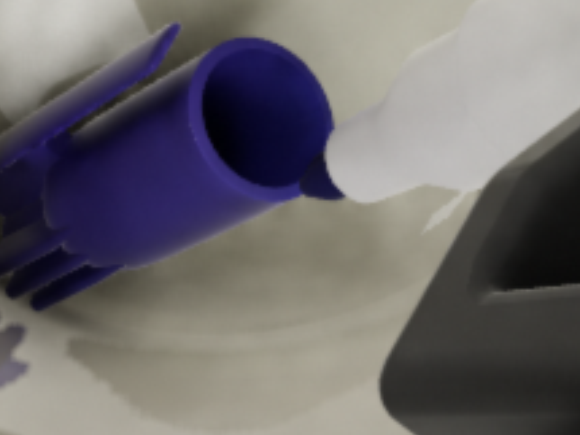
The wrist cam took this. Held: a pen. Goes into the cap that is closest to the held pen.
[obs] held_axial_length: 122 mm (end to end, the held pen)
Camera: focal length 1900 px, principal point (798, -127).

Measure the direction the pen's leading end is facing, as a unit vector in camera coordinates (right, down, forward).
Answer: [-0.76, 0.38, 0.53]
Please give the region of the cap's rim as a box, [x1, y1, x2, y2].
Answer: [202, 48, 324, 187]
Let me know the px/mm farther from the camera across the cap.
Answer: 8.8
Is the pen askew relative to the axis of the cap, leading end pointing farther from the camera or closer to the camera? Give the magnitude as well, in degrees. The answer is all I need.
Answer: 0.6° closer
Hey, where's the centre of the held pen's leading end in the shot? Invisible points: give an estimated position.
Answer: (305, 188)
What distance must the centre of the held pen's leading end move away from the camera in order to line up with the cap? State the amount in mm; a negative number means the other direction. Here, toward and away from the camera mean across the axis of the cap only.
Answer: 5.3
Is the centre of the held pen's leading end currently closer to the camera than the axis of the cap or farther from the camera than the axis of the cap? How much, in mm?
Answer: 5.3 mm closer
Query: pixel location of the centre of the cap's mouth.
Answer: (265, 117)
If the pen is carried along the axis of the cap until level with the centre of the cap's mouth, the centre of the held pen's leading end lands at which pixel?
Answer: (259, 210)
